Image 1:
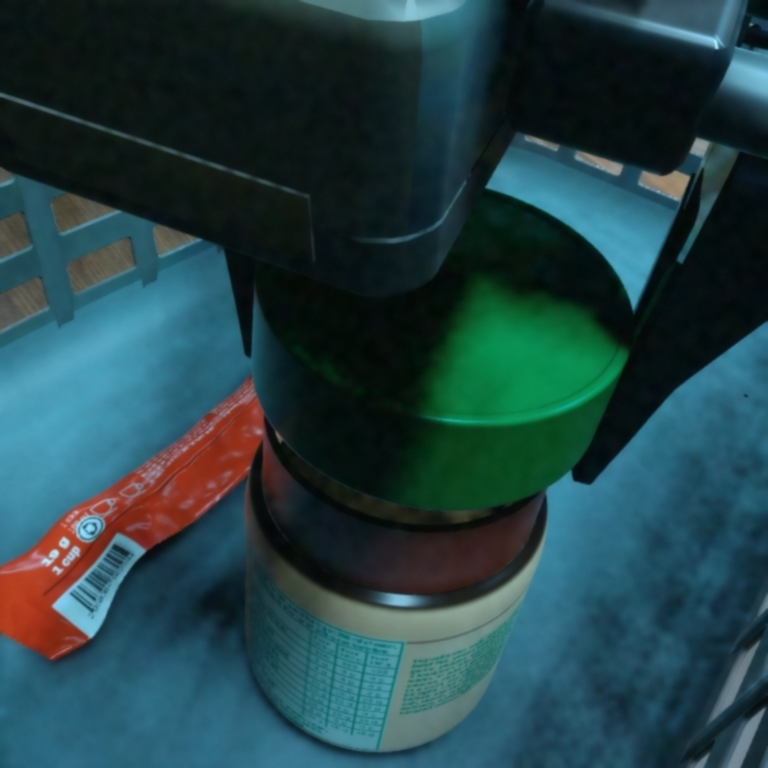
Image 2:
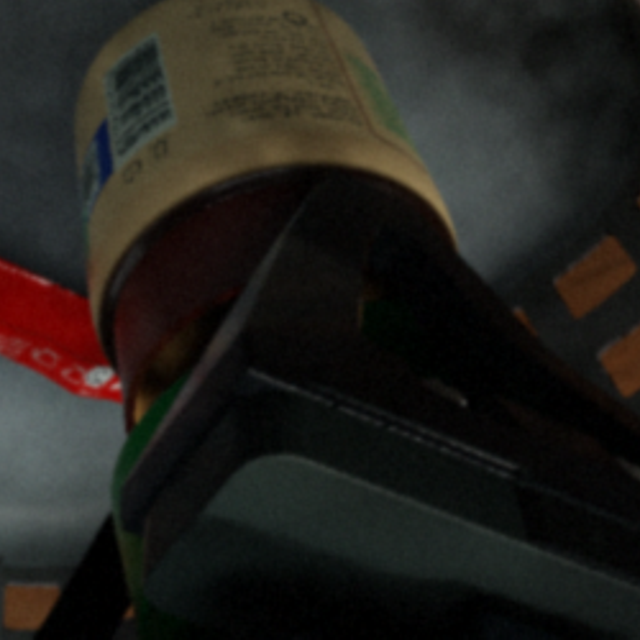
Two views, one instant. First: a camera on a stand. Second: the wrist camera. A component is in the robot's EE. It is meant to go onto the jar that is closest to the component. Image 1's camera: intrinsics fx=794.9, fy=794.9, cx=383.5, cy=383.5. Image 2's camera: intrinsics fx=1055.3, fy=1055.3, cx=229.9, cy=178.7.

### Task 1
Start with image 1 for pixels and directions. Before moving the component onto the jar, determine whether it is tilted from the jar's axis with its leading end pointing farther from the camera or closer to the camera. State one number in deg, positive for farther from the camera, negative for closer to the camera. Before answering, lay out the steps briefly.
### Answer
Leading end at [427, 366]
20 mm back along its center line: [446, 284]
If it were straight, that would be at [444, 278]
The difference has a component of 4.6 px closer to the camera
At about 3.23 px/mm, that's 4.6 / 3.23 = 1.4 mm
Its rear end leans asin(1.4 / 20) = 4° that way, so its leading end points farther from the camera
So: 4
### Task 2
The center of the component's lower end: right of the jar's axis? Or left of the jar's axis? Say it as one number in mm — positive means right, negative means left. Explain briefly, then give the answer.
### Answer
Leading end at [427, 366], jar at [413, 413]
Gap along the axis ≈ 12.3 mm
Pushed straight on, it lands at [418, 413]
Its miss has a component of 4.8 px right
Scale that way ≈ 5.02 px/mm
Offset = 4.8 / 5.02 = 1.0 mm
So: 1.0
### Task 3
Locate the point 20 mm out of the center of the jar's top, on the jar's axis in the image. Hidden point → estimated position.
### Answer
[428, 334]
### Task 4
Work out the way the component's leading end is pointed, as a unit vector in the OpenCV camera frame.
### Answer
[-0.12, 0.69, 0.71]
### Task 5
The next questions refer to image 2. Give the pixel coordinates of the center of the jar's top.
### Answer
[307, 398]
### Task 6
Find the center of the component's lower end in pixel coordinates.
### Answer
[326, 458]
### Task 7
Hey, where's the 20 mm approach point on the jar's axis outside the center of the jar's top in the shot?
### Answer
[338, 505]
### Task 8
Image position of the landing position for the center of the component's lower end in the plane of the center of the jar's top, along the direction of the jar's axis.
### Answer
[308, 394]
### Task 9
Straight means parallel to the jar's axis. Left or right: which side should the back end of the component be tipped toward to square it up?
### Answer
Left
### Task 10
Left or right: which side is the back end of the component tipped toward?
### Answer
Right
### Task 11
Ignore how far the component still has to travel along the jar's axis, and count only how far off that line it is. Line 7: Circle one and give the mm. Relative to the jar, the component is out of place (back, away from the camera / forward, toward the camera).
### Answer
Forward, toward the camera, 0.9 mm
